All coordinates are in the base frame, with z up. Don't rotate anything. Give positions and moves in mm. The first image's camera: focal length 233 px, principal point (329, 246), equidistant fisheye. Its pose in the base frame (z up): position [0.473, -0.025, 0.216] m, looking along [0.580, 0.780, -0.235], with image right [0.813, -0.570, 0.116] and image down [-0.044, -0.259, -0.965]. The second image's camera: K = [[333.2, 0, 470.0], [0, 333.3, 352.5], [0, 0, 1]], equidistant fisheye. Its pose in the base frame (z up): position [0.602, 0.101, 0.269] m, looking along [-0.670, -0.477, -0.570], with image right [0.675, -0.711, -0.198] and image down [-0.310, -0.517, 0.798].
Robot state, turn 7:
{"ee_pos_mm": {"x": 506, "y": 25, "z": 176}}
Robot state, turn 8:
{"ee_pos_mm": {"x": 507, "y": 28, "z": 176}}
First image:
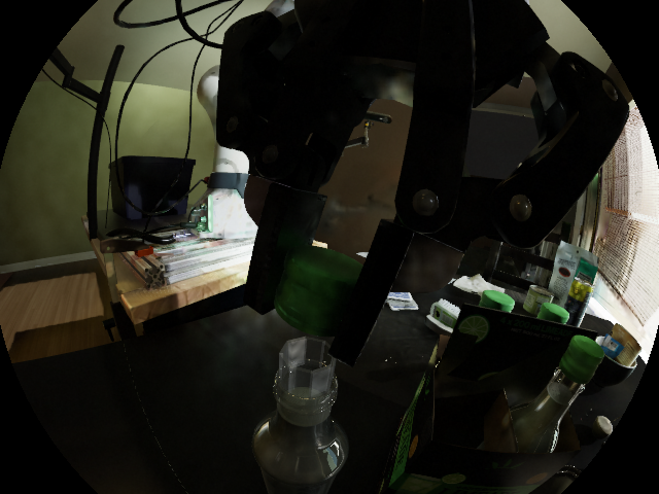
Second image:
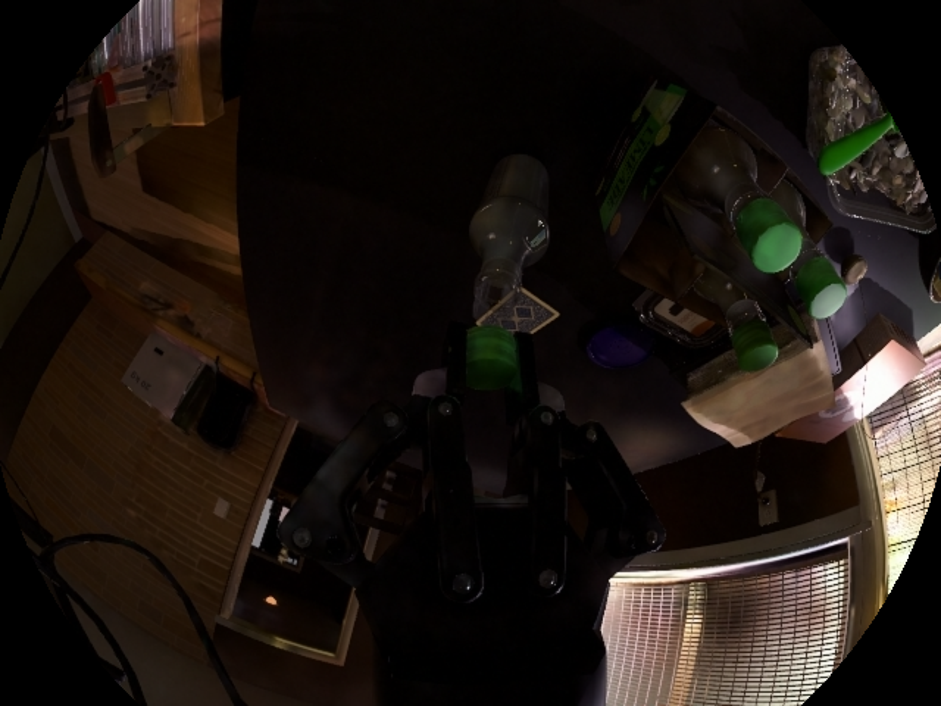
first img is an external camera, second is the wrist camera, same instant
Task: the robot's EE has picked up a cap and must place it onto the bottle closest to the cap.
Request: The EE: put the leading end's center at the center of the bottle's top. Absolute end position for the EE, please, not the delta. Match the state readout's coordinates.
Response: {"x": 507, "y": 28, "z": 159}
